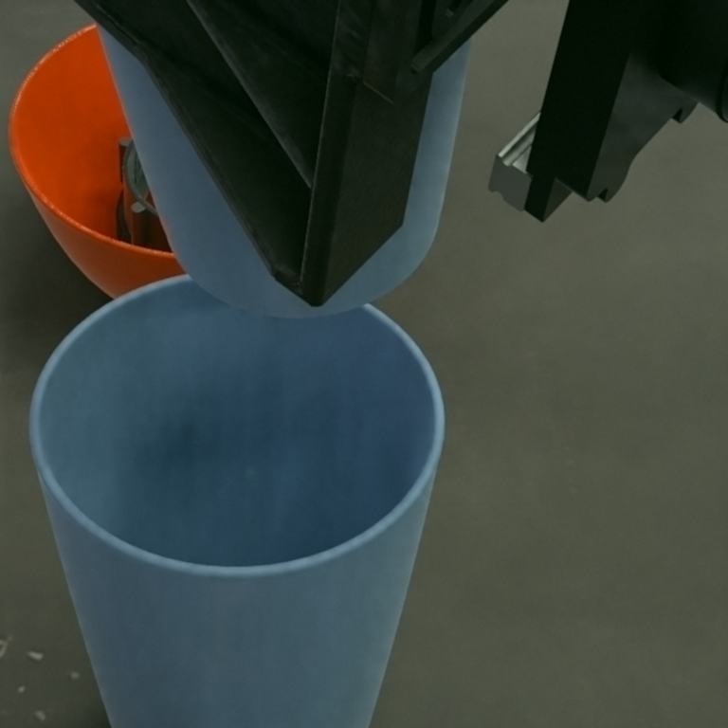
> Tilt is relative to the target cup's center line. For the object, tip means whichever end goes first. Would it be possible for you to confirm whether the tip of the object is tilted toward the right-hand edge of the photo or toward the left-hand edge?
It is tilted toward the right-hand edge.
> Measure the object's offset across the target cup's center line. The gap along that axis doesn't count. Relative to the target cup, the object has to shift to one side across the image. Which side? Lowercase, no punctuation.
left
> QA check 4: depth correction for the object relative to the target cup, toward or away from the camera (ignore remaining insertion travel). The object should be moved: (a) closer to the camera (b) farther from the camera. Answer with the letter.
a
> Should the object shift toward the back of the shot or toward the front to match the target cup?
Toward the front
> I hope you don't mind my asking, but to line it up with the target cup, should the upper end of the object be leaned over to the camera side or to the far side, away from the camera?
Far side
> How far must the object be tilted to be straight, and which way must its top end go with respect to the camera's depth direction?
7 degrees, top end away from the camera
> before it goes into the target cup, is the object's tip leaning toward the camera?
no
